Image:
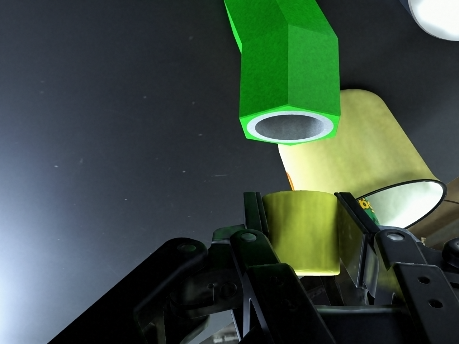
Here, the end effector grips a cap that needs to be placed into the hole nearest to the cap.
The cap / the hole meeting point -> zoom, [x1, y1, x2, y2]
[180, 50, 440, 310]
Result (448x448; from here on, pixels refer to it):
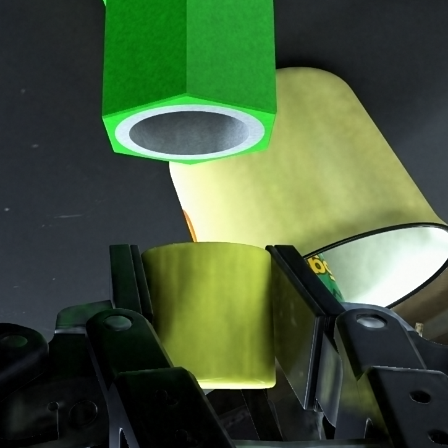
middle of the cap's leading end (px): (204, 256)
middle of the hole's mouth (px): (188, 134)
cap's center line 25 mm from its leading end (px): (206, 364)
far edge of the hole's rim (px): (189, 155)
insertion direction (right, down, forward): [0.04, -0.96, 0.26]
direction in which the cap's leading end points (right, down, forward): [0.03, -0.96, 0.28]
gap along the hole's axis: 34 mm
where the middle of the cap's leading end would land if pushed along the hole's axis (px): (203, 121)
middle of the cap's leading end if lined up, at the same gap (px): (188, 263)
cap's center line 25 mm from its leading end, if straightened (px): (205, 364)
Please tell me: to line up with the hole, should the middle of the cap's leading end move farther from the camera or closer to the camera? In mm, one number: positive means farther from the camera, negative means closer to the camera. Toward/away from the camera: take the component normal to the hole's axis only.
9
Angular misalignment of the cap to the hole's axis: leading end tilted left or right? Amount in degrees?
left, 1°
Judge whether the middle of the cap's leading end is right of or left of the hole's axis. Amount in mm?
right, 4 mm
